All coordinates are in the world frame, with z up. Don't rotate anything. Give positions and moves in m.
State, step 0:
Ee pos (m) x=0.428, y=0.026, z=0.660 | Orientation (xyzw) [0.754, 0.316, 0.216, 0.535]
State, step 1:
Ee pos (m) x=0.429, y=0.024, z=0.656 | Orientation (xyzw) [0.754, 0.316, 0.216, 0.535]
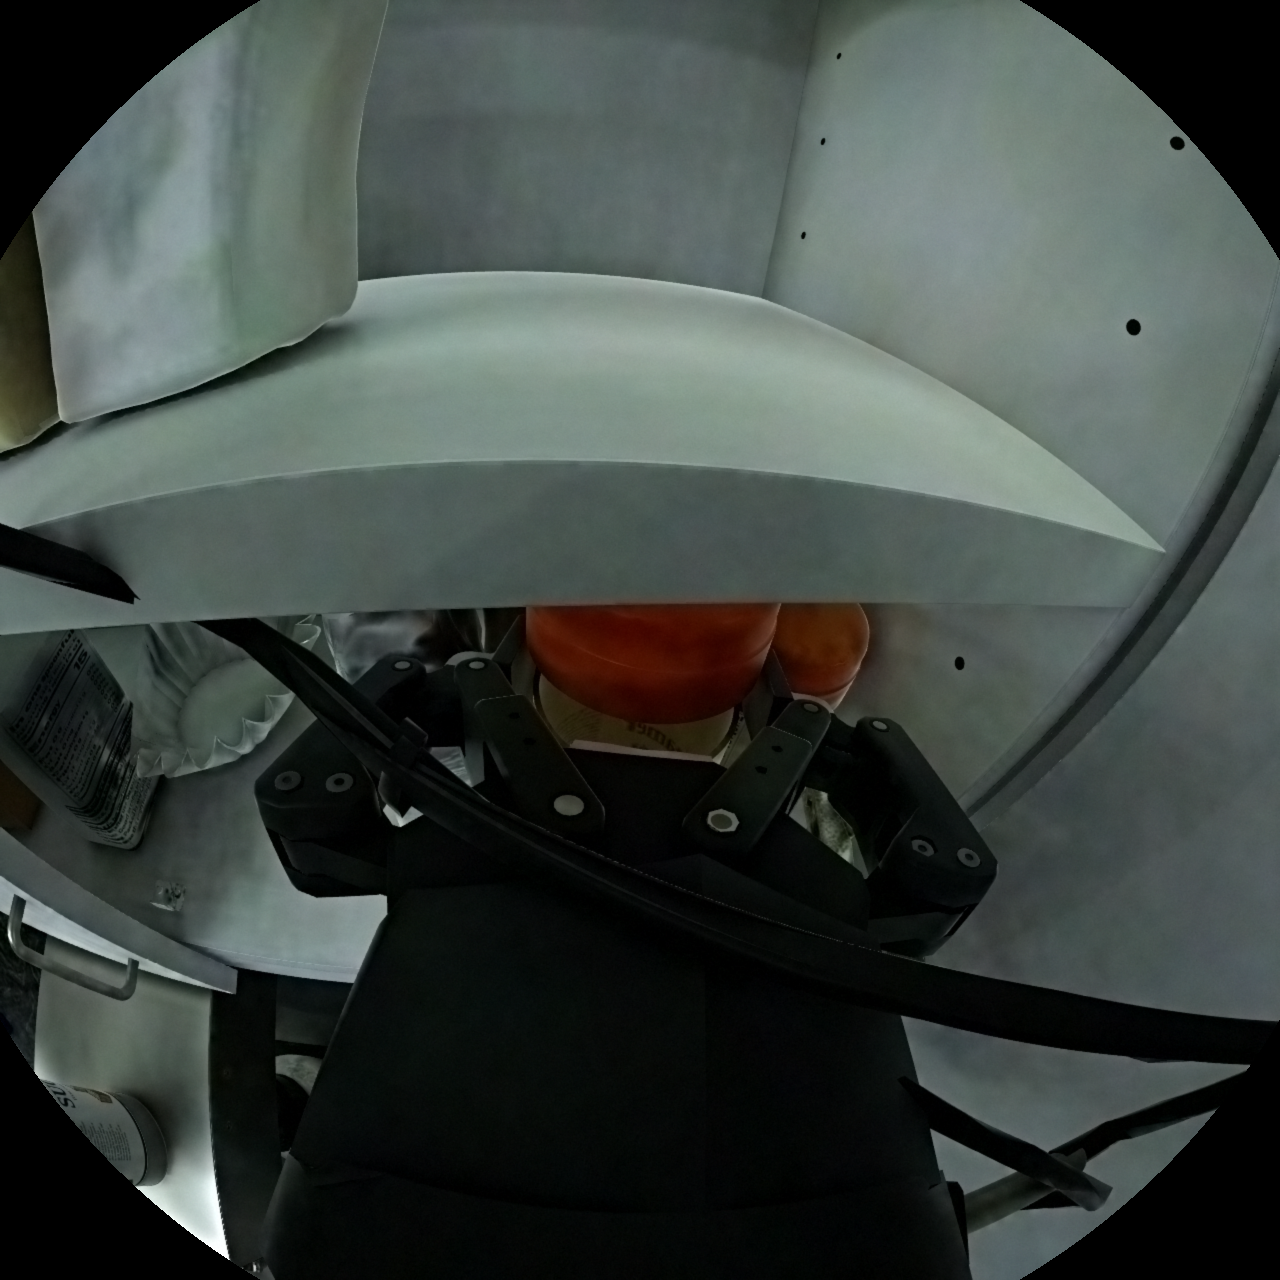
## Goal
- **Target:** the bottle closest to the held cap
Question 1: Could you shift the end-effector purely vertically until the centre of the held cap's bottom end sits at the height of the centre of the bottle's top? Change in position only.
x=0.000, y=0.000, z=-0.016
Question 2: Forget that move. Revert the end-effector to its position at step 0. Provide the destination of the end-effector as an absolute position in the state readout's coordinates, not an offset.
x=0.428, y=0.026, z=0.660
